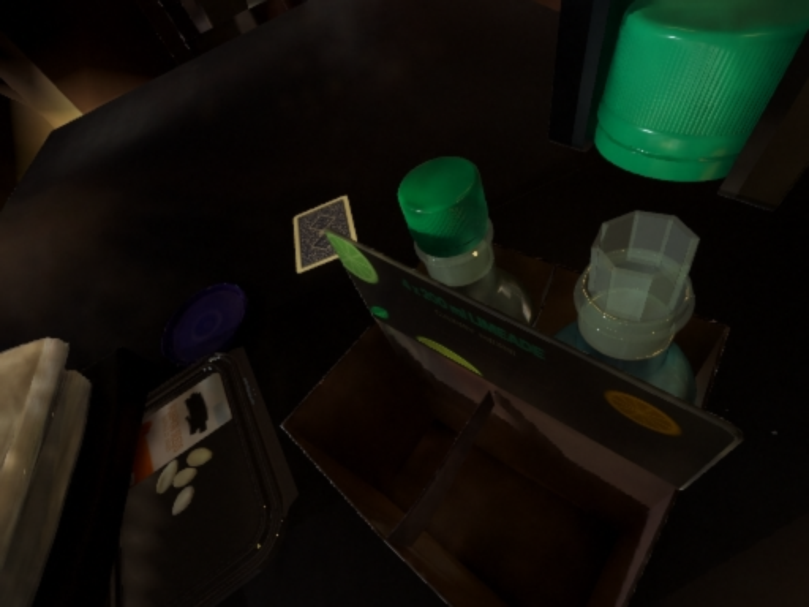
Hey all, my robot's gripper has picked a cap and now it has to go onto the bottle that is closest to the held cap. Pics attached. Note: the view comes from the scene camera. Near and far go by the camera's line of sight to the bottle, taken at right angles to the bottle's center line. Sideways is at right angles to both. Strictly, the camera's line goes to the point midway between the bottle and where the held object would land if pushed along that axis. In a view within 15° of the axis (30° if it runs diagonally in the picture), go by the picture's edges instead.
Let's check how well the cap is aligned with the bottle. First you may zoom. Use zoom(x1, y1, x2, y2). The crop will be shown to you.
zoom(379, 0, 809, 430)
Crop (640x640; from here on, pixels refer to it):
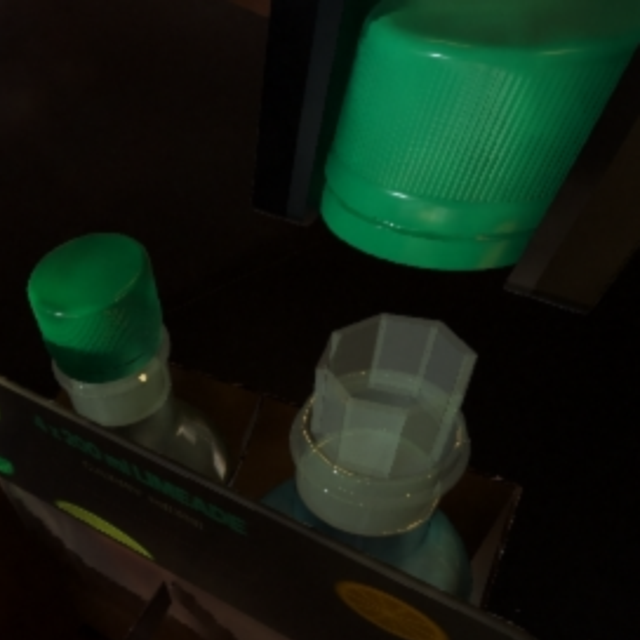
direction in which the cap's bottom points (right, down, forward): [0.14, 0.64, 0.76]
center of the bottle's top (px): [393, 361]
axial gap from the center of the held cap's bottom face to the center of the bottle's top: 23.7 mm
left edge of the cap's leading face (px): [322, 197]
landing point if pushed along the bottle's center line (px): [399, 352]

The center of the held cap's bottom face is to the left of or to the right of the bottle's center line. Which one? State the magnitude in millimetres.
right, 0.5 mm
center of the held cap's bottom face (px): [435, 210]

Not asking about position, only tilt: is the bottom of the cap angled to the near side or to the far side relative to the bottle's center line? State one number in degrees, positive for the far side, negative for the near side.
-7.7

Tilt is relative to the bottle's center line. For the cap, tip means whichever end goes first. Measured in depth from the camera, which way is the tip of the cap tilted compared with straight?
Toward the camera

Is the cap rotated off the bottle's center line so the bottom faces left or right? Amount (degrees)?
left, 6.9°

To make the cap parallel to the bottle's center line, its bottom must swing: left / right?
right

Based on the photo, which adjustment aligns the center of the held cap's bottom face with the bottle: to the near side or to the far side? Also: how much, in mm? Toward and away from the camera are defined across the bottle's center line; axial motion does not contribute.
near side, 1.9 mm

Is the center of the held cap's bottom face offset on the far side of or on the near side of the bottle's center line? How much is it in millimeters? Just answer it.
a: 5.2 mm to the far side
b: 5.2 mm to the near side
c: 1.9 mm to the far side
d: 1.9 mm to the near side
c
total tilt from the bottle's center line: 10.3°
